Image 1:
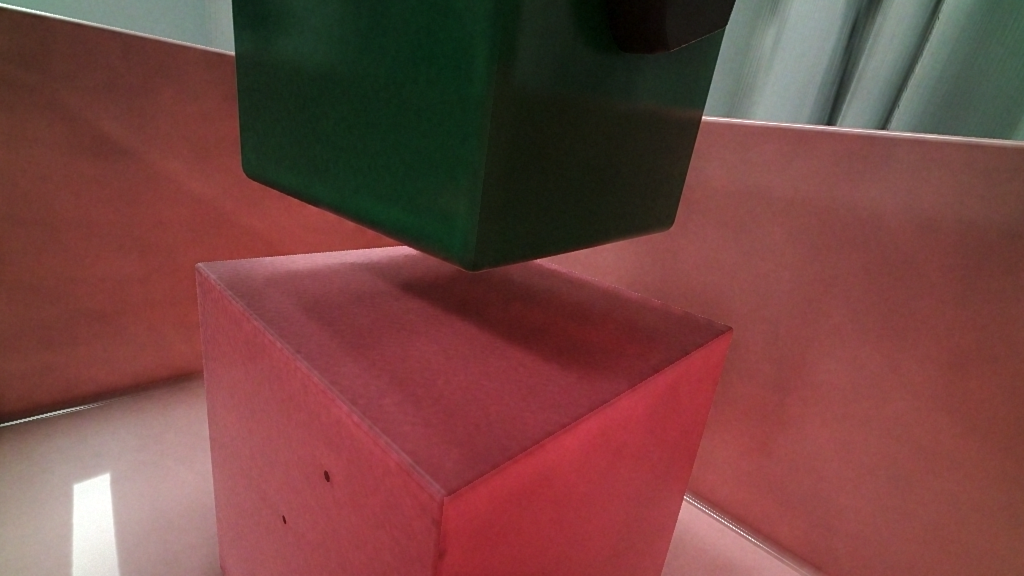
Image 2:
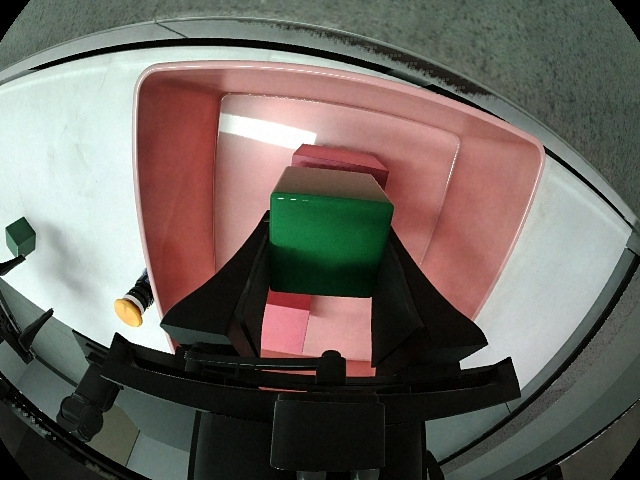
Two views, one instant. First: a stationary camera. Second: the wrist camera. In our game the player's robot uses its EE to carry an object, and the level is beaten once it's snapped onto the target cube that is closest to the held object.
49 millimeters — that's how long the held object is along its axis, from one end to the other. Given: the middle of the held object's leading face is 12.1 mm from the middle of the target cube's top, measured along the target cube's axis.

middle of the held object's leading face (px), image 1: [469, 208]
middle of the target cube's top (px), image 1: [473, 294]
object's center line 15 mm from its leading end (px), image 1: [481, 106]
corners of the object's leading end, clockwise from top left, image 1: [237, 179], [469, 180], [675, 234], [471, 281]
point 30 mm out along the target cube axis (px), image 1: [500, 84]
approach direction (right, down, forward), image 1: [-0.14, 0.94, 0.30]
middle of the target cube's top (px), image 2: [333, 207]
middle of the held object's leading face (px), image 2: [325, 209]
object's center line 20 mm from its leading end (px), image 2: [325, 223]
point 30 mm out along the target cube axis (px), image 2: [334, 226]
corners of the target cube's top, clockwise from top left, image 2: [292, 153], [389, 170], [367, 254], [281, 241]
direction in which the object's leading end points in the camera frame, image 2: [0.00, -0.48, 0.88]
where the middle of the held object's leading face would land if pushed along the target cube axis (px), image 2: [325, 202]
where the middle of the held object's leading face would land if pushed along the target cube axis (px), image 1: [461, 282]

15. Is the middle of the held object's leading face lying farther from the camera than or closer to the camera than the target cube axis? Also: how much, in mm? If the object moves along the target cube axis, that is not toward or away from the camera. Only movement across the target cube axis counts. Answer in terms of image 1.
6 mm farther

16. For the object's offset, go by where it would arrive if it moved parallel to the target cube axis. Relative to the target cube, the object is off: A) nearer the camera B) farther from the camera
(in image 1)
B

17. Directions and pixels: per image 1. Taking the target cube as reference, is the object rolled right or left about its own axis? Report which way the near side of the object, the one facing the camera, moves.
right

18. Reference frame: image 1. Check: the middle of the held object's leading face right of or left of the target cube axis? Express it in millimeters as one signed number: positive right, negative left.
-2

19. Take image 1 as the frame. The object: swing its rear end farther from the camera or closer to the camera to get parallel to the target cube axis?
farther

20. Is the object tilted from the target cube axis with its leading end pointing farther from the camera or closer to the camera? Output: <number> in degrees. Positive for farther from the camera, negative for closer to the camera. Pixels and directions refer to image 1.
2

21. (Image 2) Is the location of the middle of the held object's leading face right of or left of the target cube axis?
left
